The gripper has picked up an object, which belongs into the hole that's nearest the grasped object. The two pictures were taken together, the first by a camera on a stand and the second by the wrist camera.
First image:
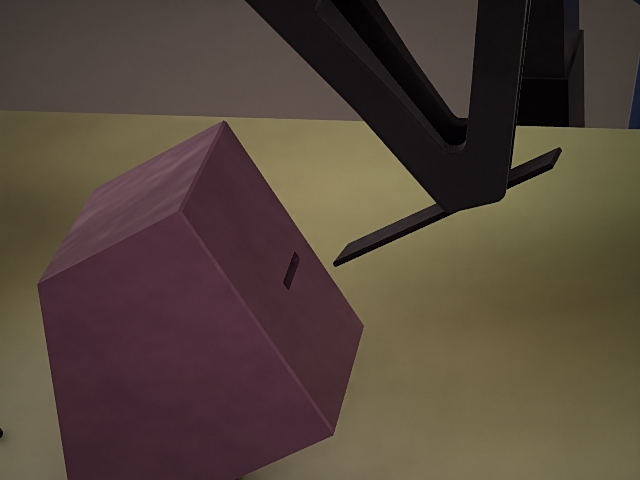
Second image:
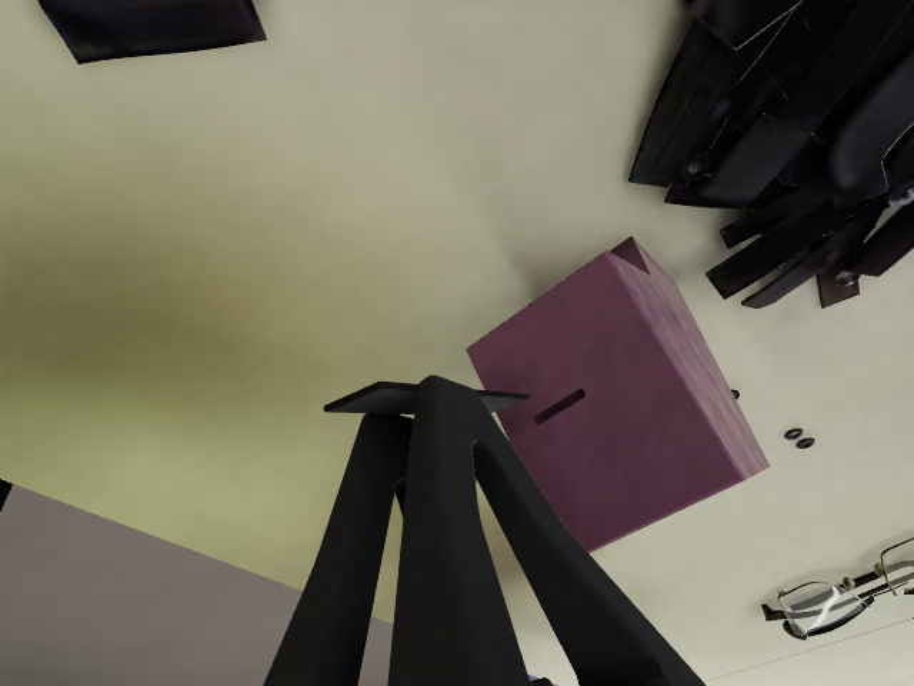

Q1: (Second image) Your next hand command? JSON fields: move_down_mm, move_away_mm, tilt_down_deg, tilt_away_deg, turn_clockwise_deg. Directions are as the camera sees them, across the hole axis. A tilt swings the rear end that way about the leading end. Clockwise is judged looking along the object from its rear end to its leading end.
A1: {"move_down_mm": 0.4, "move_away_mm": -11.1, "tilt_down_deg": 1, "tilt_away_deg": 0, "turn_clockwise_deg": -11}

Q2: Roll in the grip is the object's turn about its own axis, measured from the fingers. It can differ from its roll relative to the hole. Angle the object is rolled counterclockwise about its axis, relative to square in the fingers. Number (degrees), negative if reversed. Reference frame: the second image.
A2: -6
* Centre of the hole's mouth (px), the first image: [291, 270]
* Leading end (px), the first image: [340, 255]
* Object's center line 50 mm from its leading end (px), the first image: [526, 171]
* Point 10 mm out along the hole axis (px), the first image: [327, 253]
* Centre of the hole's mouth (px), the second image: [559, 406]
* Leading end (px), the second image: [505, 405]
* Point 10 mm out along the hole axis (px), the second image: [542, 406]
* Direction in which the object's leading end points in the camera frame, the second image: [0.55, 0.11, 0.83]
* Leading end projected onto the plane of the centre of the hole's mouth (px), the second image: [521, 405]
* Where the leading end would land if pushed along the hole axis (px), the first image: [311, 270]
